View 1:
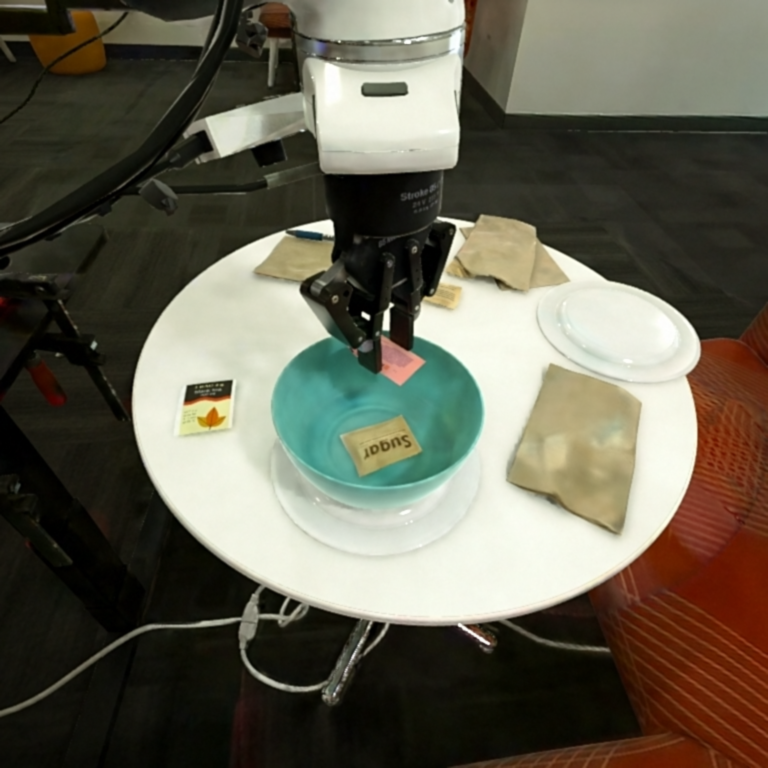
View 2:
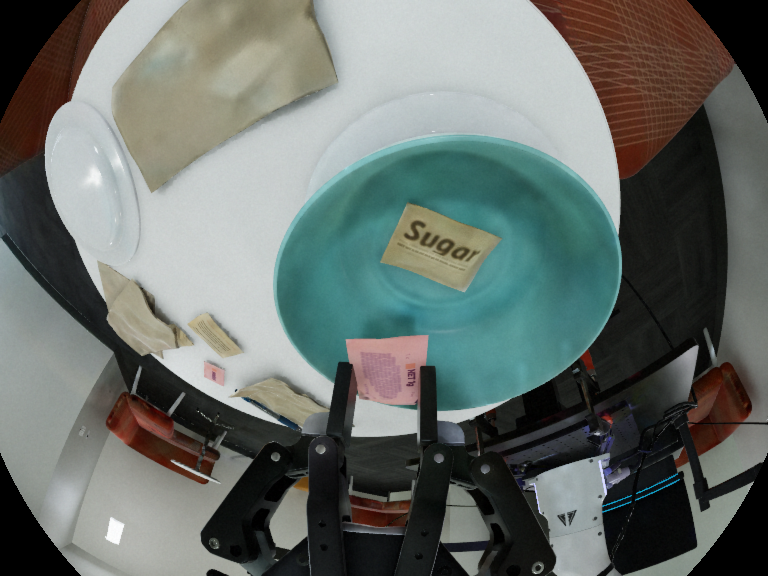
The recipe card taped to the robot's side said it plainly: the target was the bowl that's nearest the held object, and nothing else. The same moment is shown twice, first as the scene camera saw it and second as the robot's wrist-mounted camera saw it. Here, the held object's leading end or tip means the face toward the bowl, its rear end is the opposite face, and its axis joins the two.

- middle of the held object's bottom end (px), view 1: (386, 360)
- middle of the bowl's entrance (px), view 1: (378, 397)
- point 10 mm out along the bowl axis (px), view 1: (378, 389)
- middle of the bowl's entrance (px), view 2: (455, 331)
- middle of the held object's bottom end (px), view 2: (392, 369)
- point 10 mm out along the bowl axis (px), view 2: (457, 348)
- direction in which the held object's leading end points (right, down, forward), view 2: [0.07, -0.66, 0.75]
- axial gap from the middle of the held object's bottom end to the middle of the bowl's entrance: 9.9 mm
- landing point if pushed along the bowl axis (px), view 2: (393, 353)
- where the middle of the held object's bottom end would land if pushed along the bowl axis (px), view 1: (386, 368)

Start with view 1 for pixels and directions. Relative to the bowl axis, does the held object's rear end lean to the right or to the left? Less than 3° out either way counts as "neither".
neither

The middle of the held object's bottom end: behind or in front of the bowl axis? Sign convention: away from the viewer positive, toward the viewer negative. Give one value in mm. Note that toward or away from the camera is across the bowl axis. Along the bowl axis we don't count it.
33.4

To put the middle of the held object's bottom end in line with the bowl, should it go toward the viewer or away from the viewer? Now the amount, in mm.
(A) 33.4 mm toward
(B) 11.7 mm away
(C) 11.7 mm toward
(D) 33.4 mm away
A

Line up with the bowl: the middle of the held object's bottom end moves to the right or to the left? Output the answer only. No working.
left

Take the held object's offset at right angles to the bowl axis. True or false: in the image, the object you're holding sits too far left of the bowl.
False
